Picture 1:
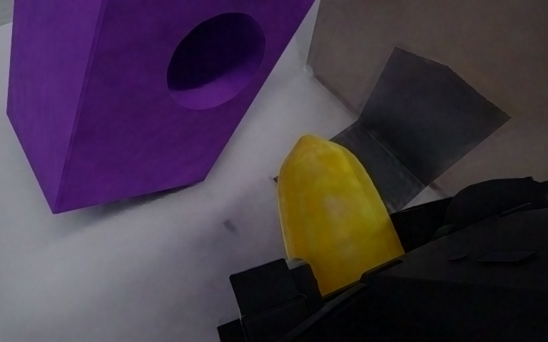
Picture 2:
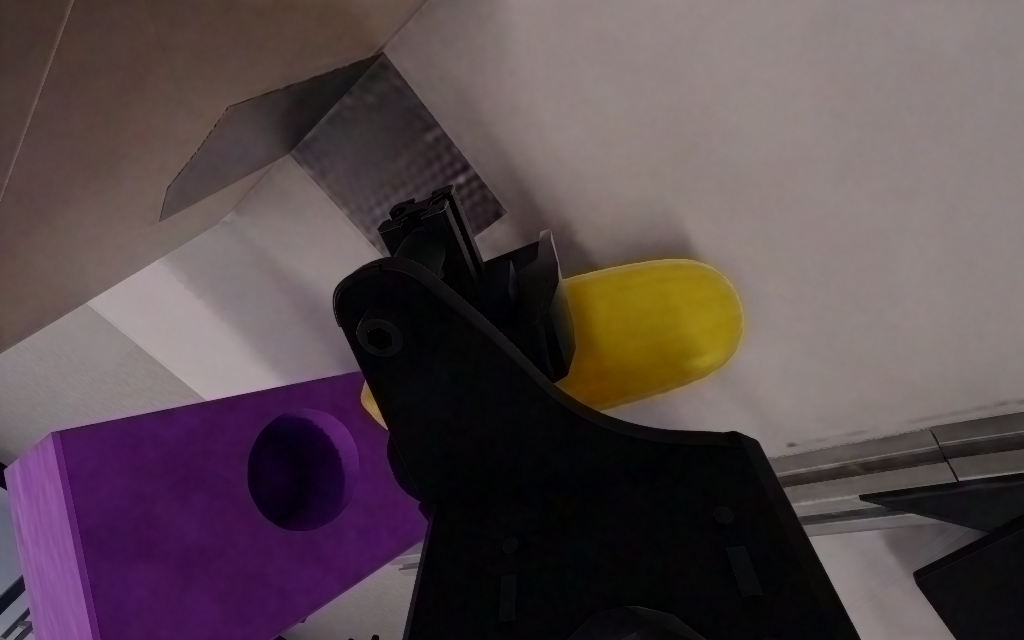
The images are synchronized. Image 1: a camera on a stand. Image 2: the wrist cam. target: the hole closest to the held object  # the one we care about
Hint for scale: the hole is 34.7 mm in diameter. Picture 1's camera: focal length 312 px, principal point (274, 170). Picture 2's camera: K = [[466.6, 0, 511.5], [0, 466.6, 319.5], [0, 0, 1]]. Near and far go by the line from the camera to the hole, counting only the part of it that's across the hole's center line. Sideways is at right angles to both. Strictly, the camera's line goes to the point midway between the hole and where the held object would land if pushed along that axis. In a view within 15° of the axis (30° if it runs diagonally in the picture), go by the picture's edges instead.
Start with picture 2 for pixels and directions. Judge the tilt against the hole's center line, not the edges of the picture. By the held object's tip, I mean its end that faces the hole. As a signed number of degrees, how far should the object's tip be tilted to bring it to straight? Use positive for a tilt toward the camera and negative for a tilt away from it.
-24°
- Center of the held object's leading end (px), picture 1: (304, 135)
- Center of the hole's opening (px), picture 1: (219, 66)
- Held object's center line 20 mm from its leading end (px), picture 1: (325, 198)
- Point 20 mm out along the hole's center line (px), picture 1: (257, 110)
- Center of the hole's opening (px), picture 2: (308, 466)
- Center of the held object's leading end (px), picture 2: (362, 400)
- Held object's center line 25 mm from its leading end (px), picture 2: (451, 377)
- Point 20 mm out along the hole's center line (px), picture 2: (349, 454)
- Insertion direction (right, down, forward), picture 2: [-0.78, 0.33, 0.53]
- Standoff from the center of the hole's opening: 31.3 mm
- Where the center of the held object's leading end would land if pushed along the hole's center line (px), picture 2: (298, 426)
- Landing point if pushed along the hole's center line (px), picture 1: (246, 70)
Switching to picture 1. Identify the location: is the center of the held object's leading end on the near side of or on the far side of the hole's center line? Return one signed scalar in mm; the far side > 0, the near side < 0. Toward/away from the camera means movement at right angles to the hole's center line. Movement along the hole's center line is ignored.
11.0
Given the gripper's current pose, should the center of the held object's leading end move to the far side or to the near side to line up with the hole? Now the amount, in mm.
11.0 mm to the near side
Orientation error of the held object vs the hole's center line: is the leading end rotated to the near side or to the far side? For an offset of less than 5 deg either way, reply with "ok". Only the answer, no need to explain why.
Near side
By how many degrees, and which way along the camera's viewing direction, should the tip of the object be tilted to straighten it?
8° away from the camera
